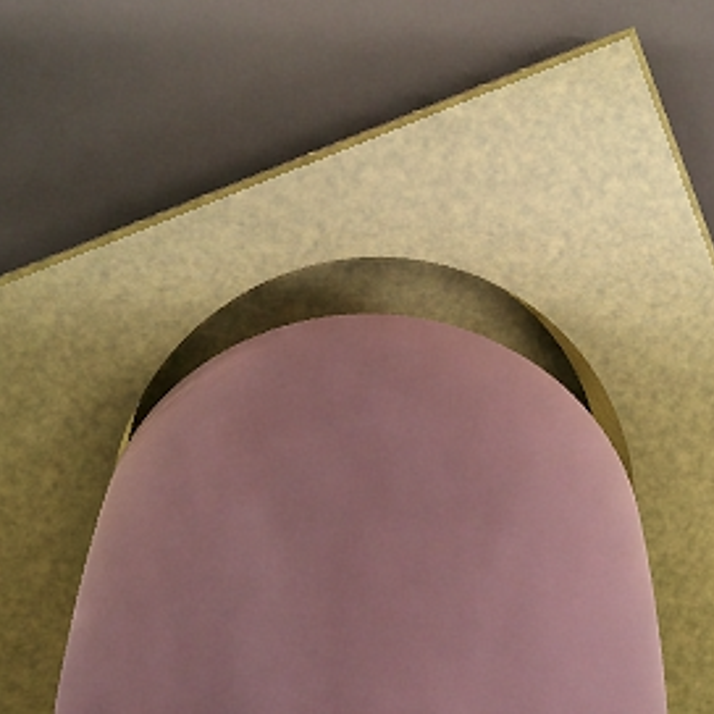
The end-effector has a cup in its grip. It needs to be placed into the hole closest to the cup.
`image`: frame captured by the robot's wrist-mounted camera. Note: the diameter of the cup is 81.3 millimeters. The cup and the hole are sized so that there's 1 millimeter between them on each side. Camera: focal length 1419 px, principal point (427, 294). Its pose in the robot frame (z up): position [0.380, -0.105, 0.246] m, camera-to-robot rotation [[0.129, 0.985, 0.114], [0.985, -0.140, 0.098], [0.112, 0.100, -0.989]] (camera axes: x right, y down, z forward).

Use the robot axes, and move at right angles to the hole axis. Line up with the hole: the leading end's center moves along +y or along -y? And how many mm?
+y, 2.3 mm
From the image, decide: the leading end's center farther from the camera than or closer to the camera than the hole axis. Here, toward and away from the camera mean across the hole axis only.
farther
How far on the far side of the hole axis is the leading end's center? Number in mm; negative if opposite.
3.5
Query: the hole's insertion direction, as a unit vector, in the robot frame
[0.00, 0.00, -1.00]
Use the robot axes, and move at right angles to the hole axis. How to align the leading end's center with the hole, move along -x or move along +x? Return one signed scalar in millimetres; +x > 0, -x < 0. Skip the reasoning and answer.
-3.8
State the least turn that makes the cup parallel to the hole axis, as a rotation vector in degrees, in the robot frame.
[-7, -12, 0]
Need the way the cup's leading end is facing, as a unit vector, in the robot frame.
[-0.21, 0.12, -0.97]
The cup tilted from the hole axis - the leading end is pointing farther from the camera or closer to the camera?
closer
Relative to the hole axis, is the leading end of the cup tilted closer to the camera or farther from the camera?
closer
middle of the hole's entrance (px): (377, 519)
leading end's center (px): (371, 566)
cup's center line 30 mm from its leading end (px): (365, 682)
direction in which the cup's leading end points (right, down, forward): [-0.01, -0.32, 0.95]
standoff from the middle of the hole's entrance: 11.2 mm
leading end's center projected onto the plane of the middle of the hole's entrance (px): (366, 545)
